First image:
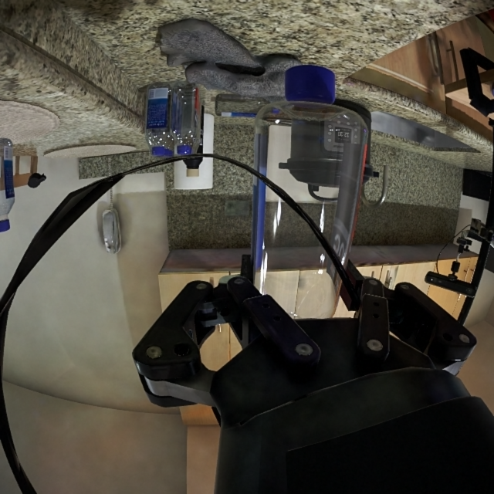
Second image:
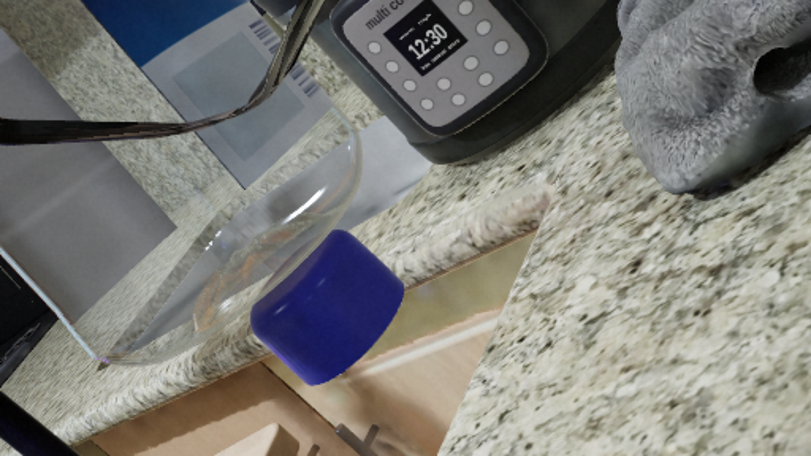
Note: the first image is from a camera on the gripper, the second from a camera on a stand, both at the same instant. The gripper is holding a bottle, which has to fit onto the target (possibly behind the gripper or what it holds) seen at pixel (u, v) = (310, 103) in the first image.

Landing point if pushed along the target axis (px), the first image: (310, 99)
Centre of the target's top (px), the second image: (290, 272)
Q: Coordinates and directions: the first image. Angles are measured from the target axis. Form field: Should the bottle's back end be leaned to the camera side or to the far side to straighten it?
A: The back end should be leaned 8° to the camera side.
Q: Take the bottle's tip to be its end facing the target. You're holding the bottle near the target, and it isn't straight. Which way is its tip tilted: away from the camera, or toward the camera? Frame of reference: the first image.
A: toward
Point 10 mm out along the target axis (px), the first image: (309, 118)
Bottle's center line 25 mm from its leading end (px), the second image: (183, 186)
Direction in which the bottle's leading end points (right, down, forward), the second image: [0.63, 0.76, 0.18]
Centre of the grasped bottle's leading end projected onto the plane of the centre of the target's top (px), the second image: (280, 293)
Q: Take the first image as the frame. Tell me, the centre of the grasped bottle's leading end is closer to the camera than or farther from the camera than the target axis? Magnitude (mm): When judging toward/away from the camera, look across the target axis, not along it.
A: 8.4 mm closer
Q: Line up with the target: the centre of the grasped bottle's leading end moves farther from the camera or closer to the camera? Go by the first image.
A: Farther
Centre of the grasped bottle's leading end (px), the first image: (310, 107)
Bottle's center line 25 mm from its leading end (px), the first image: (308, 149)
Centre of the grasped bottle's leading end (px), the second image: (263, 277)
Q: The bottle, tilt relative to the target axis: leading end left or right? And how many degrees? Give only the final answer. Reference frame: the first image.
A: 2° right
